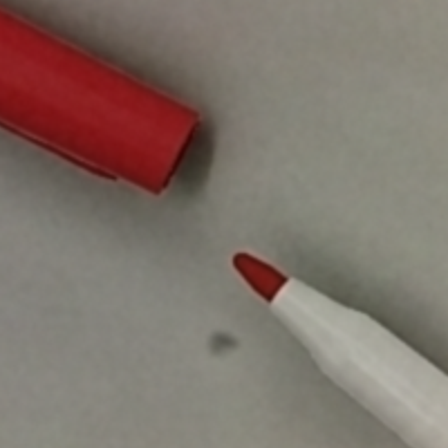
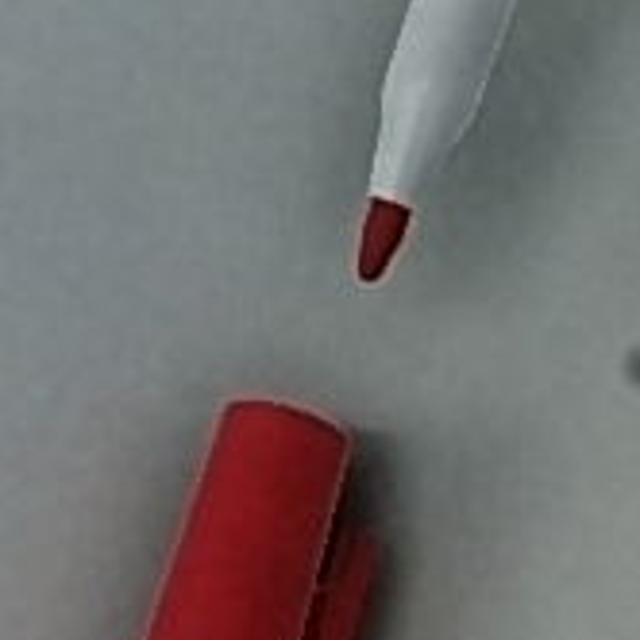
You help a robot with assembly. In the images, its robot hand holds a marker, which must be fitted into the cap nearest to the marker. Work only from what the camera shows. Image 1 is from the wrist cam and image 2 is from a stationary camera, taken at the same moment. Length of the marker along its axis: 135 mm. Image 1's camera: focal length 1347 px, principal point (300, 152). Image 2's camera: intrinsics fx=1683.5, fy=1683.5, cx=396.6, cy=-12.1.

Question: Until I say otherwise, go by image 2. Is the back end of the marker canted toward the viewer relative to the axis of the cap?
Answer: Yes
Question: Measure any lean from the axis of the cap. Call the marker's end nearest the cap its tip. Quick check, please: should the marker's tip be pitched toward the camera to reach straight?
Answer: Yes
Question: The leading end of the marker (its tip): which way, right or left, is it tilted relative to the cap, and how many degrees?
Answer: Left, 3°
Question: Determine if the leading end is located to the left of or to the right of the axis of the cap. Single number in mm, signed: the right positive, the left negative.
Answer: 2.8
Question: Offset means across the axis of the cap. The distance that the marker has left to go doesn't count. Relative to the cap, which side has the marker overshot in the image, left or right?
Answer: Right
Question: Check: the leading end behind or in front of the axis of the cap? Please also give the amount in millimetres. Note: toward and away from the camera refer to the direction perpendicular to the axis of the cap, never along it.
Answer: 8.0 mm in front
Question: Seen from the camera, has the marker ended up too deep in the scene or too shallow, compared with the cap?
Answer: Too shallow
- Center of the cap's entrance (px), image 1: (180, 155)
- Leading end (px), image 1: (234, 255)
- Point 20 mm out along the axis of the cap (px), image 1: (335, 232)
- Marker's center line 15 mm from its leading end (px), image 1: (339, 339)
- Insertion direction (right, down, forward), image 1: [-0.89, -0.45, -0.03]
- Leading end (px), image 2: (365, 282)
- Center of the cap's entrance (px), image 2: (287, 425)
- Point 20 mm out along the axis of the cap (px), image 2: (352, 208)
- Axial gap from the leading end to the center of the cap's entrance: 10.7 mm
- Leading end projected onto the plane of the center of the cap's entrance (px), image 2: (329, 407)
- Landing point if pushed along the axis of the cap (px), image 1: (149, 213)
